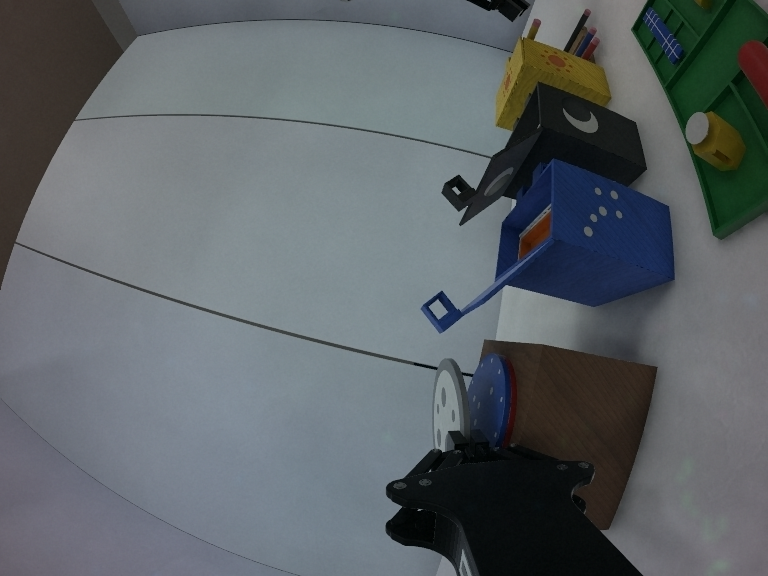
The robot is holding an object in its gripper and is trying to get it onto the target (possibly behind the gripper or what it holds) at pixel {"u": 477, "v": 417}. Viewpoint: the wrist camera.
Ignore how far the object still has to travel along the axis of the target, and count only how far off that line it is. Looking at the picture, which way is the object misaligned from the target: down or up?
Down
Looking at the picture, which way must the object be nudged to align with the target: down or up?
Up
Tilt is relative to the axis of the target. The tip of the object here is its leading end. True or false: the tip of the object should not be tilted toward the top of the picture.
True
